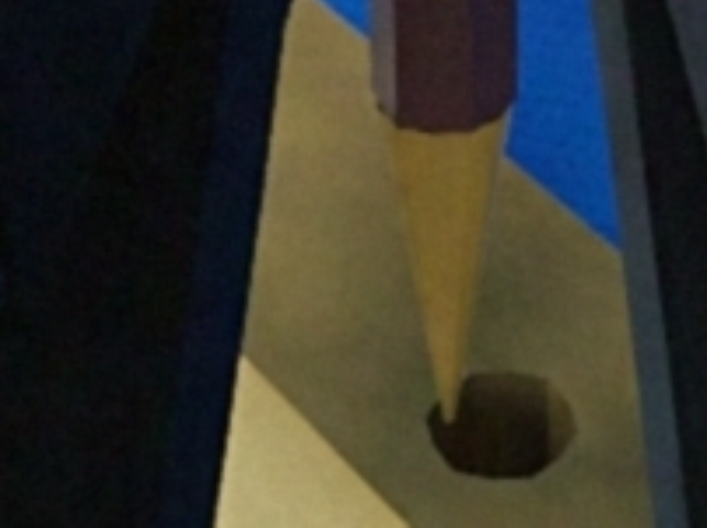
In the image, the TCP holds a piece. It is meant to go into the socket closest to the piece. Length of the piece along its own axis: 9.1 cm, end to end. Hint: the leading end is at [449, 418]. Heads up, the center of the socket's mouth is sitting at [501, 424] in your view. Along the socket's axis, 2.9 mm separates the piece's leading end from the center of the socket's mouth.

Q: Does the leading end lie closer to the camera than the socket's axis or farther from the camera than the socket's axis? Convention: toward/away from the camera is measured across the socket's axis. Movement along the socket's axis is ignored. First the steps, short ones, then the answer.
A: Leading end at [449, 418], socket at [501, 424]
Gap along the axis ≈ 2.9 mm
Pushed straight in, it lands at [450, 458]
Its miss has a component of 32.3 px closer to the camera
Scale that way ≈ 14.26 px/mm
Offset = 32.3 / 14.26 = 2.3 mm
Answer: Closer
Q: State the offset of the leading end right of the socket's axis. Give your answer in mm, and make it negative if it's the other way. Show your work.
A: Leading end at [449, 418], socket at [501, 424]
Gap along the axis ≈ 2.9 mm
Pushed straight in, it lands at [450, 458]
Its miss has a component of 52.0 px left
Scale that way ≈ 19.07 px/mm
Offset = 52.0 / 19.07 = 2.7 mm
Answer: -2.7
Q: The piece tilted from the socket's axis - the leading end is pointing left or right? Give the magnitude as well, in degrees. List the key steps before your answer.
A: Leading end at [449, 418]
20 mm back along its center line: [444, 94]
If it were straight, that would be at [441, 116]
The difference has a component of 2.5 px right
At about 20.84 px/mm, that's 2.5 / 20.84 = 0.1 mm
Its back end leans asin(0.1 / 20) = 0° that way
Answer: 0°
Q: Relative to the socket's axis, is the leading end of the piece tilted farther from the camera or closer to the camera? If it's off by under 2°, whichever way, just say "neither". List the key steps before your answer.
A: If it were straight, the piece would be seen about 44° from end-on
It's seen about 49° from end-on
Its back end leans 49 - 44 = 5° farther from the camera, so its leading end points closer to the camera
Answer: Closer
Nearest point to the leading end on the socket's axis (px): [501, 384]
